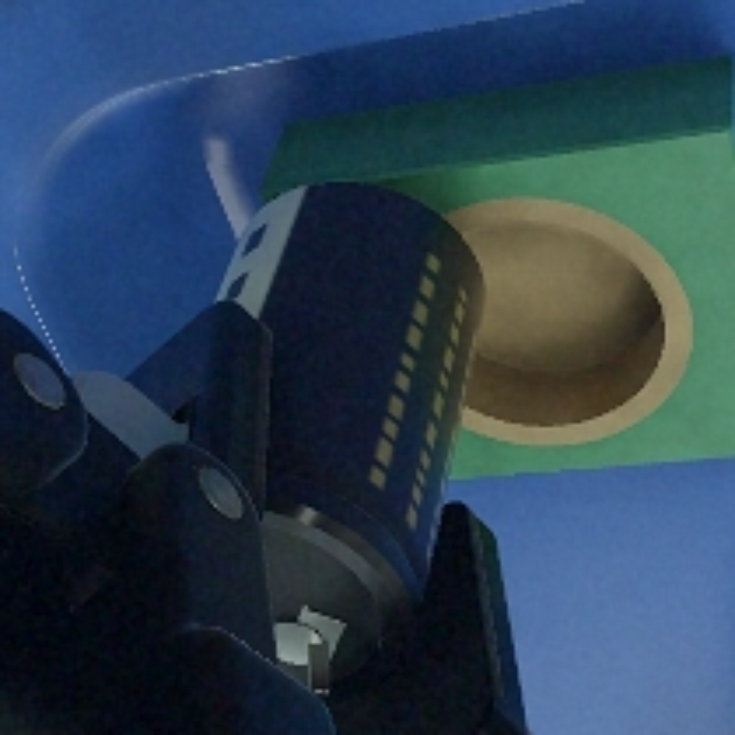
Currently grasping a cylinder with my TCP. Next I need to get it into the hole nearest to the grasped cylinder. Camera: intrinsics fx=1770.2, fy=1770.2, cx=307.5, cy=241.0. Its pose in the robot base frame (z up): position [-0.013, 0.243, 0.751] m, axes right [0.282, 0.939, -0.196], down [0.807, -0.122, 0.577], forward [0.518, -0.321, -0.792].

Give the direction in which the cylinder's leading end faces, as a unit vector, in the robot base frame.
[-0.02, 0.02, -1.00]
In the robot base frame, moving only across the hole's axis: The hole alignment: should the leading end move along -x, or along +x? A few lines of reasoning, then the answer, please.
Move right ≈ 21.3 mm, along [0.40, 0.91, 0.00]
Move to the far side ≈ 3.5 mm, along [0.91, -0.40, 0.00]
x: 21.3 × 0.4 + 3.5 × 0.91 = 11.7 mm
Final answer: +x
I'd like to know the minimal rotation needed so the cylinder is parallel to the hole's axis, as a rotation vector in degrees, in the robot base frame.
[-1, -1, 0]
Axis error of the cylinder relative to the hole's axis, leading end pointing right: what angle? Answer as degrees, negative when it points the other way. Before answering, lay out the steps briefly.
Leading end at [360, 281]
30 mm back along its center line: [306, 455]
If it were straight, that would be at [310, 451]
The difference has a component of 3.6 px left
At about 9.44 px/mm, that's 3.6 / 9.44 = 0.4 mm
Its back end leans asin(0.4 / 30) = 1° that way, so its leading end points right
Final answer: +1
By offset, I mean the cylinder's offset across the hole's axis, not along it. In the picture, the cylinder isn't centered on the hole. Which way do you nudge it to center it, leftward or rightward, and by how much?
Rightward, 21.3 mm
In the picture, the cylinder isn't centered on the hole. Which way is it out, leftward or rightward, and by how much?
Leftward, 21.3 mm
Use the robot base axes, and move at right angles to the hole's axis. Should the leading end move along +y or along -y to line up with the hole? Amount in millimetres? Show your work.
Move right ≈ 21.3 mm, along [0.40, 0.91, 0.00]
Move to the far side ≈ 3.5 mm, along [0.91, -0.40, 0.00]
y: 21.3 × 0.91 + 3.5 × -0.4 = 18.0 mm
Final answer: +y, 18.0 mm
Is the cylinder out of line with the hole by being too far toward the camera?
Yes
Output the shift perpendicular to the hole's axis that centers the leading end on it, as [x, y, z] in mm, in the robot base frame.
[11.9, 18.0, 0.0]
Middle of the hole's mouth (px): [532, 327]
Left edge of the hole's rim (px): [405, 299]
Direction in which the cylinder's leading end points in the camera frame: [0.21, -0.59, 0.78]
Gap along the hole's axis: 3.1 mm
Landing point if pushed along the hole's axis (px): [364, 266]
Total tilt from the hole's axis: 2°
